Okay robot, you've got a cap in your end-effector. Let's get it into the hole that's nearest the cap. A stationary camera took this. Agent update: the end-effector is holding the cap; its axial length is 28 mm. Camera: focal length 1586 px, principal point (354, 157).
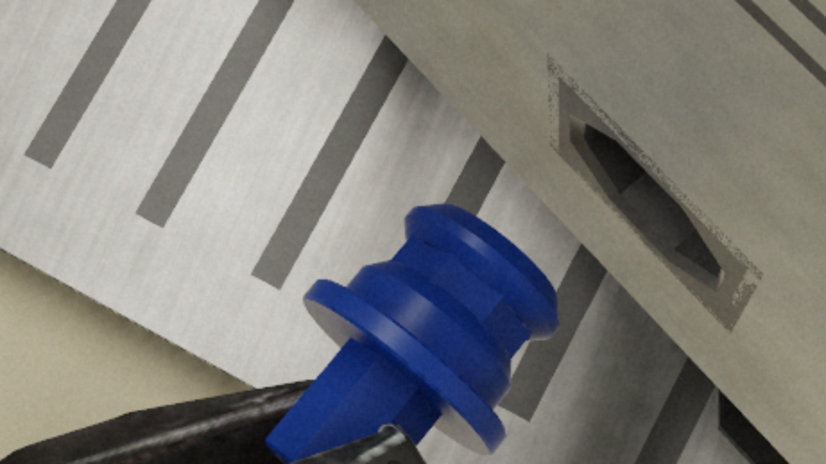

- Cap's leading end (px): (497, 253)
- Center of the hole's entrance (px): (645, 202)
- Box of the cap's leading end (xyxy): [427, 193, 568, 311]
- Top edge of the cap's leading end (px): (428, 196)
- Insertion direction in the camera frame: [0.76, -0.65, 0.09]
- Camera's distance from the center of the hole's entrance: 15.4 cm
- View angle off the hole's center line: 78 degrees
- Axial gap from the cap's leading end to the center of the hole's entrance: 13.8 mm
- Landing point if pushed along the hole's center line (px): (604, 160)
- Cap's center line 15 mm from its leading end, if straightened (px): (378, 356)
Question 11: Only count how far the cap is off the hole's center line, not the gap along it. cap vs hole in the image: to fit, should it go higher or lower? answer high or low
low
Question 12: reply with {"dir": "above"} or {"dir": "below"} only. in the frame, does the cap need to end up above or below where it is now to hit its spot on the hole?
{"dir": "below"}
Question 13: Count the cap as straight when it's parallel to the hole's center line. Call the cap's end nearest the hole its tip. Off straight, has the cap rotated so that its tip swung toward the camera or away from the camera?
Away from the camera
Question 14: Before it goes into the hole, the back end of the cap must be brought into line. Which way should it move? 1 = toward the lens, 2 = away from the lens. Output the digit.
2
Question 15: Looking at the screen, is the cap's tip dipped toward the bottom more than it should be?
No
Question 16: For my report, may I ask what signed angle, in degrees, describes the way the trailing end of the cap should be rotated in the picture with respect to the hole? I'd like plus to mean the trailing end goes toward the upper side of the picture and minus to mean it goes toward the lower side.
+9°
